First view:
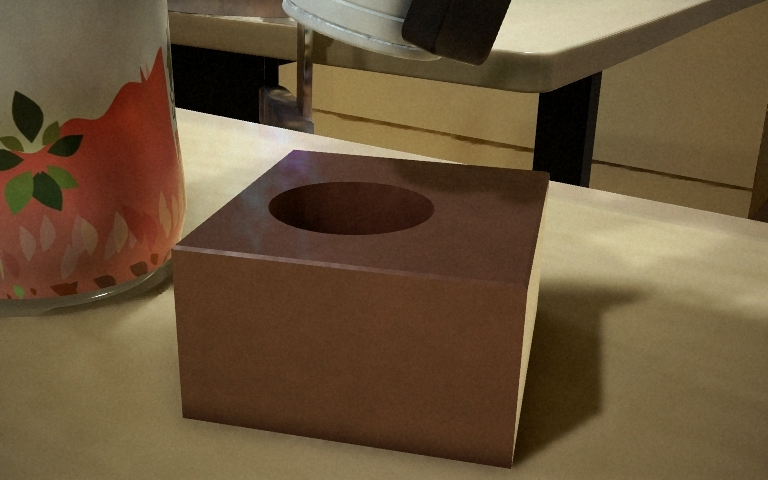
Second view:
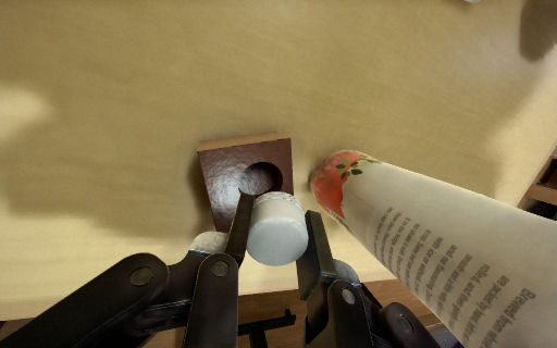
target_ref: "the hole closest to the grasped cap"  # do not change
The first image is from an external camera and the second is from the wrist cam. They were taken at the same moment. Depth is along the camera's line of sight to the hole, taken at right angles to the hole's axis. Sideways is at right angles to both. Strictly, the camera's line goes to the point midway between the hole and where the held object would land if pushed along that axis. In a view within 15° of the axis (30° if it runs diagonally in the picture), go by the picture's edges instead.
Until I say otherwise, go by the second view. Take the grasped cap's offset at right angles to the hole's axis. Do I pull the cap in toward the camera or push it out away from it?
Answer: Pull it in toward the camera, 5.4 mm.
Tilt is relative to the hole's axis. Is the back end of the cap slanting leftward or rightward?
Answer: It slants leftward.
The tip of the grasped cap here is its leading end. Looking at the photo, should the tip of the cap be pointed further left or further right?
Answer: It should be pointed further left.
